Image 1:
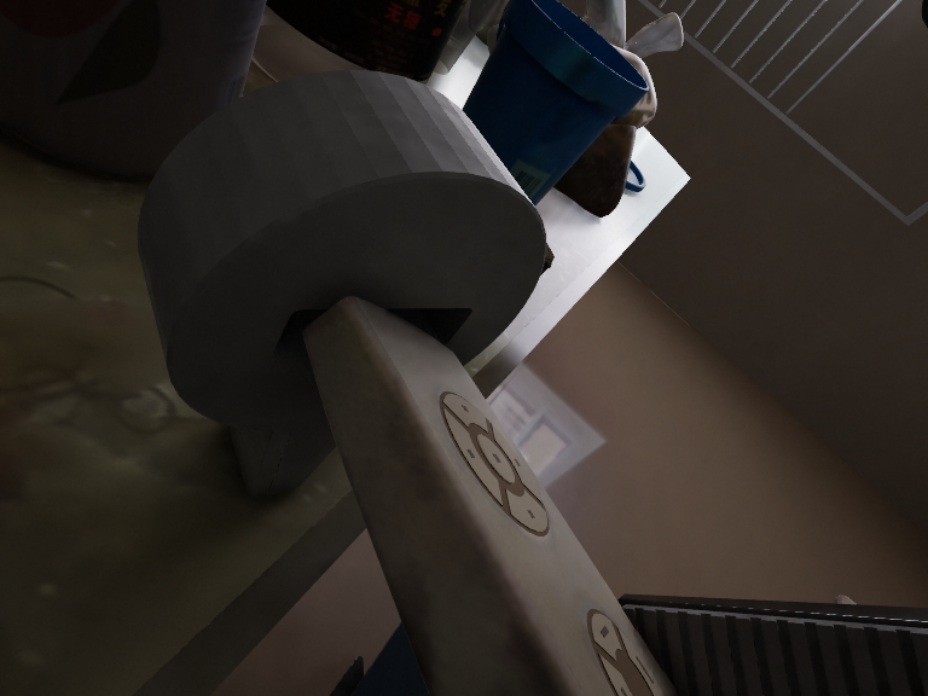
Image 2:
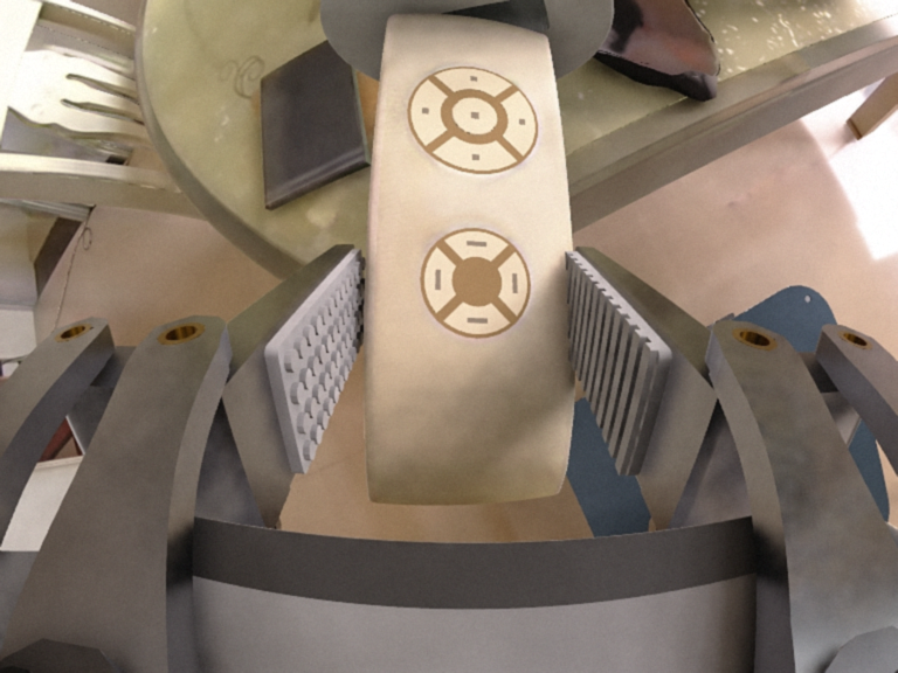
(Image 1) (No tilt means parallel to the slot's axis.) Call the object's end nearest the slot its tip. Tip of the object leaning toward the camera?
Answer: No
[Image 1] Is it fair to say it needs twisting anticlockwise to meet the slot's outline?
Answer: Yes
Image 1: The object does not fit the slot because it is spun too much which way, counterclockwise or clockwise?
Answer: clockwise
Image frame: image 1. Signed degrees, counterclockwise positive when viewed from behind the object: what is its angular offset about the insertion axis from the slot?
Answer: -28
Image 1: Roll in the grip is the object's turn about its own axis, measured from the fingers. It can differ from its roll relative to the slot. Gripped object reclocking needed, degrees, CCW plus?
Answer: +10°
